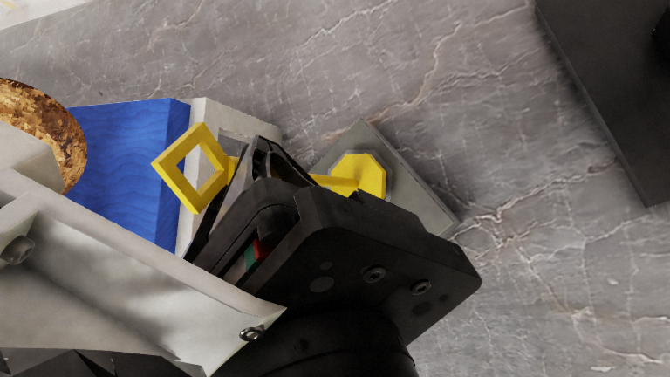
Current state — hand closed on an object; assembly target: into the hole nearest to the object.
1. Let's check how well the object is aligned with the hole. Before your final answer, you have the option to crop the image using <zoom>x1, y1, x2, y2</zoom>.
<zoom>180, 20, 460, 300</zoom>
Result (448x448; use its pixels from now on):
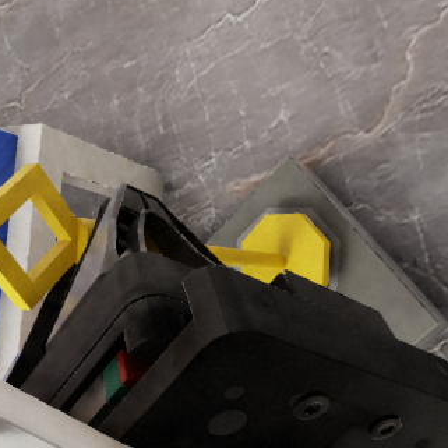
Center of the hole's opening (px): (284, 262)
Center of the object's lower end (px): (287, 262)
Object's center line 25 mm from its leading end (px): (251, 259)
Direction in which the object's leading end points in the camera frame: [0.57, 0.04, 0.82]
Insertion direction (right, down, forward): [0.45, 0.10, 0.89]
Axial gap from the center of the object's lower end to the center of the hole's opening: 4.9 mm
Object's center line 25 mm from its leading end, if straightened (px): (259, 255)
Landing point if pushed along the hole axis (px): (291, 264)

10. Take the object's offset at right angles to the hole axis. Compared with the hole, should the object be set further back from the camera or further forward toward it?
Further back

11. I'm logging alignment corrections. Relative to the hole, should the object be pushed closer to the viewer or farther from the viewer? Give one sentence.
It should be pushed farther from the viewer.

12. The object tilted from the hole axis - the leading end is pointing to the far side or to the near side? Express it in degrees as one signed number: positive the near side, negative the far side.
7

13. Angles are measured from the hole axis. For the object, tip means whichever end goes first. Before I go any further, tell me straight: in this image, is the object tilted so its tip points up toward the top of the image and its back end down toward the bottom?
Yes

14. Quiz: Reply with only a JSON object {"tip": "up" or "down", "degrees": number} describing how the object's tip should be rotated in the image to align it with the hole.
{"tip": "down", "degrees": 5}
